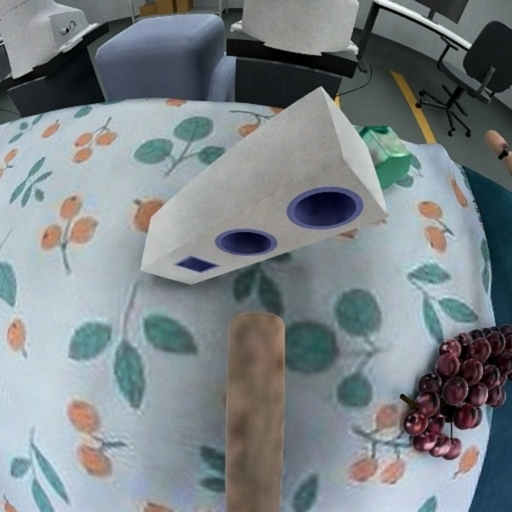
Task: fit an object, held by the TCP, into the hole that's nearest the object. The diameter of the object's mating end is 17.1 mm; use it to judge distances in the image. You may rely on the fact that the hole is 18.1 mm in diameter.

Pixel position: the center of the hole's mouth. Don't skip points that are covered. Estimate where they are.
(246, 243)
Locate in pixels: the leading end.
(257, 312)
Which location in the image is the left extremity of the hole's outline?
(220, 243)
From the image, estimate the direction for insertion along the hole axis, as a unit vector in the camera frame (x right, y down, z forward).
[0.02, -0.92, 0.39]
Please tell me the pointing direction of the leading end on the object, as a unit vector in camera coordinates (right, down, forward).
[0.02, -0.92, 0.39]
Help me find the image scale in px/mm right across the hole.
2.8
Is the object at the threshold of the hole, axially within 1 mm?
no
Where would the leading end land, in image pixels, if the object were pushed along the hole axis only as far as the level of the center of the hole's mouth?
(258, 240)
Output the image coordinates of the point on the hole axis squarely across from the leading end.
(243, 313)
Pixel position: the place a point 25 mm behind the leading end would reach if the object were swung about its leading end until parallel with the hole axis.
(255, 392)
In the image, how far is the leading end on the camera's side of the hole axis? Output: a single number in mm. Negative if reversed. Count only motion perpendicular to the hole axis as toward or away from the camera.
3.3
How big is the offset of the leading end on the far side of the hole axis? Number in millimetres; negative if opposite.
-3.3
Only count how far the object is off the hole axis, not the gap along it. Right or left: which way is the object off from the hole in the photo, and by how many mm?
Right, 4.2 mm
